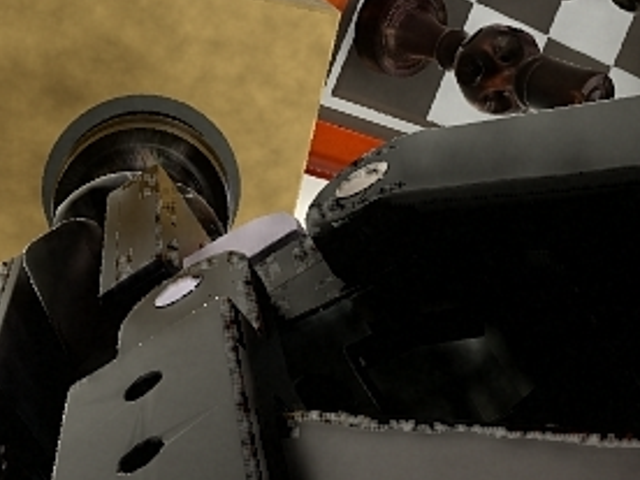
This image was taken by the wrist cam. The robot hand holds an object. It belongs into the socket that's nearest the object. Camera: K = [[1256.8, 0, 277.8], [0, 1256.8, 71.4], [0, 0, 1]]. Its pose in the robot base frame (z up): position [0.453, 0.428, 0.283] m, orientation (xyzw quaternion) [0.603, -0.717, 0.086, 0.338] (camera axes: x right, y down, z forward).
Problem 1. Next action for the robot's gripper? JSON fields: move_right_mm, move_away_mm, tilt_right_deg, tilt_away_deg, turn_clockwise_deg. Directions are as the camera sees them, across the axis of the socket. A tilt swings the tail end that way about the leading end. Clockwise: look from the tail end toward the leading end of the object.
{"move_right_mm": -0.1, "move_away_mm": 6.2, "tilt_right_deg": 3, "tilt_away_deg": 4, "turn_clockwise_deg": 0}
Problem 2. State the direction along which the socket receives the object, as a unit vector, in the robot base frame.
[-0.19, -0.47, -0.86]
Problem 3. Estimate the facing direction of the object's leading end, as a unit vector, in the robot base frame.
[-0.27, -0.50, -0.82]
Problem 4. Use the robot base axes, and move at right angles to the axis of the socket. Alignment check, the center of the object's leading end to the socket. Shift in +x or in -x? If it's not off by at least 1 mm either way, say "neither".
-x
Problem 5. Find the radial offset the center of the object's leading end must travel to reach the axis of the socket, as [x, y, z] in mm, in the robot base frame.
[-6.1, 0.9, 0.9]
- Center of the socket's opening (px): [142, 190]
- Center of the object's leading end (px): [143, 202]
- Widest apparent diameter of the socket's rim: 166 px
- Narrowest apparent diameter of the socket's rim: 158 px
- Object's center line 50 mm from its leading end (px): [128, 286]
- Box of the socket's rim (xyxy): [59, 111, 224, 269]
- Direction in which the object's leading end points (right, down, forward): [-0.07, -0.11, 0.99]
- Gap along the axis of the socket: 28.2 mm
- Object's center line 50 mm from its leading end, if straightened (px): [149, 313]
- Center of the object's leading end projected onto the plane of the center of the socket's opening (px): [141, 159]
